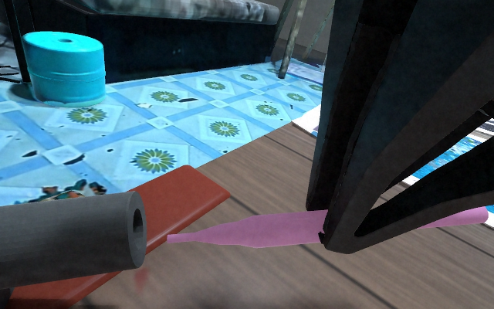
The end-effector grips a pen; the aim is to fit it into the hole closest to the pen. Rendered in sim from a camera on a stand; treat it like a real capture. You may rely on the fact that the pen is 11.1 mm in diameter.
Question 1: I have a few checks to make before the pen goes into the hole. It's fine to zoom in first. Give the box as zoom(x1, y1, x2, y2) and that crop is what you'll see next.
zoom(80, 139, 250, 309)
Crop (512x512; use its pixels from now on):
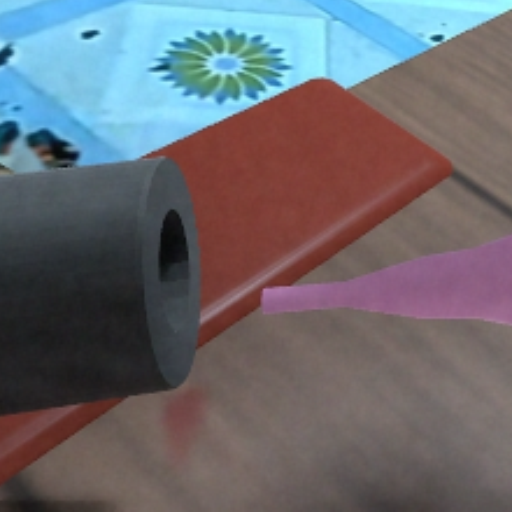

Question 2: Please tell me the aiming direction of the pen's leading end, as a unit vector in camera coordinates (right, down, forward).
[-0.99, 0.05, -0.11]

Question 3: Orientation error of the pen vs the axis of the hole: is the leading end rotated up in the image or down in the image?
up

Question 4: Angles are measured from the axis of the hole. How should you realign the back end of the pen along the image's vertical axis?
Tilt it up

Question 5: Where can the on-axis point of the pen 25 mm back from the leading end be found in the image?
[483, 282]

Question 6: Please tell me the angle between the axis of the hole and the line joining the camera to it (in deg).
76 degrees

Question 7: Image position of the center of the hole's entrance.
[175, 268]

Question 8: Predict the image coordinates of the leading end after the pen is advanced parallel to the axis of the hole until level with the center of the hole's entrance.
[182, 312]

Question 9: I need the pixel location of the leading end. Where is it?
[263, 301]

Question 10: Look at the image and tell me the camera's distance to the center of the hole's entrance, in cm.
10.2 cm

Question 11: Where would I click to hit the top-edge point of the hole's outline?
[172, 208]

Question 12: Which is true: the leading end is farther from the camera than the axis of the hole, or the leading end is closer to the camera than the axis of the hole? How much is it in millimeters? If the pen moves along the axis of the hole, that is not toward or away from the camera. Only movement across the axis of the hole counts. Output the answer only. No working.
farther, 2.2 mm
